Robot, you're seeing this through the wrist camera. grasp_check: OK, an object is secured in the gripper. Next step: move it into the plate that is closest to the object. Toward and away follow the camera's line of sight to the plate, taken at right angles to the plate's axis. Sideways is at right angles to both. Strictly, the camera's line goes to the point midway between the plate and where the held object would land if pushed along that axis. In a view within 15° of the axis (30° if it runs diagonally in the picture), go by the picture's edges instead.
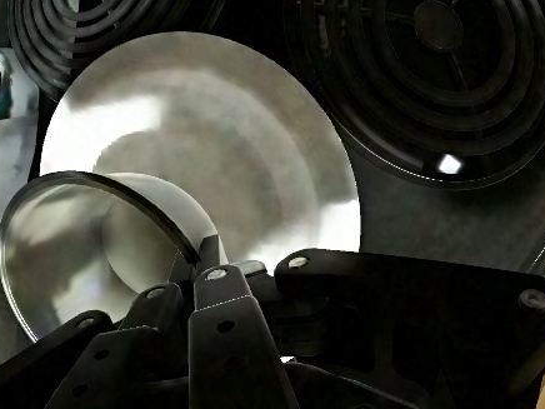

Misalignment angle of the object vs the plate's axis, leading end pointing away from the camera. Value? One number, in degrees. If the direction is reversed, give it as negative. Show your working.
If it were straight, the object would be seen about 39° from end-on
It's seen about 35° from end-on
Its tail end leans 39 - 35 = 4° nearer to the camera, so its leading end points further from the camera
Final answer: +4
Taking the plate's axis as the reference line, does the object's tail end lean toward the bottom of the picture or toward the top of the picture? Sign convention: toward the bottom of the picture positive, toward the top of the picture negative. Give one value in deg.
+6
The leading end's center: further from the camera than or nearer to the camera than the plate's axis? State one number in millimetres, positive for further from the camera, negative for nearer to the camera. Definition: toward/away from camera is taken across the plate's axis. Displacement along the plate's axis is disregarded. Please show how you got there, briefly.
Leading end at (154, 247), plate at (158, 224)
Gap along the axis ≈ 36.0 mm
Pushed straight in, it lands at (186, 227)
Its miss has a component of 23.3 px nearer to the camera
Scale that way ≈ 1.34 px/mm
Offset = 23.3 / 1.34 = 17.4 mm
Final answer: -17.4
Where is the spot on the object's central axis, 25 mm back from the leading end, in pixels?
(131, 268)
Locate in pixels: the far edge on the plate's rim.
(74, 275)
